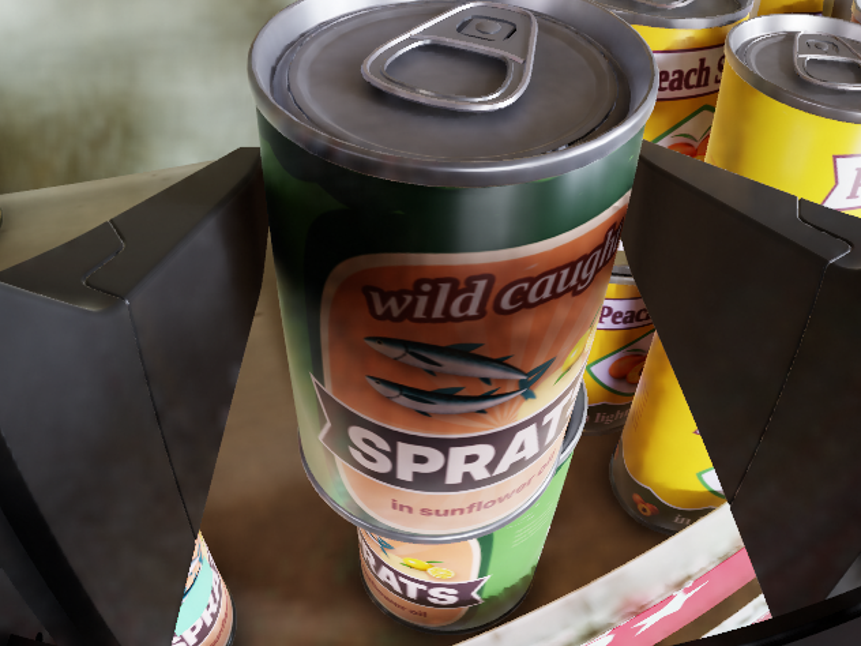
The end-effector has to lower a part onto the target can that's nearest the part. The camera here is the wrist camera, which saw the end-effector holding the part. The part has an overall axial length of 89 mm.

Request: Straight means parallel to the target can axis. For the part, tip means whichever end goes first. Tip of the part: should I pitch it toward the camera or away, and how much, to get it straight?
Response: Toward, 3°
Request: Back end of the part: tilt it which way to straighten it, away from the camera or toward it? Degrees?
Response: Away from the camera, 3°
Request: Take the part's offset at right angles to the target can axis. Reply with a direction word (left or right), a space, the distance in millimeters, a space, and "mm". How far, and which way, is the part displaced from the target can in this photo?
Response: left 6.8 mm
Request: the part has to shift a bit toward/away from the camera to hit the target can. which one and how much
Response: away, 12.8 mm
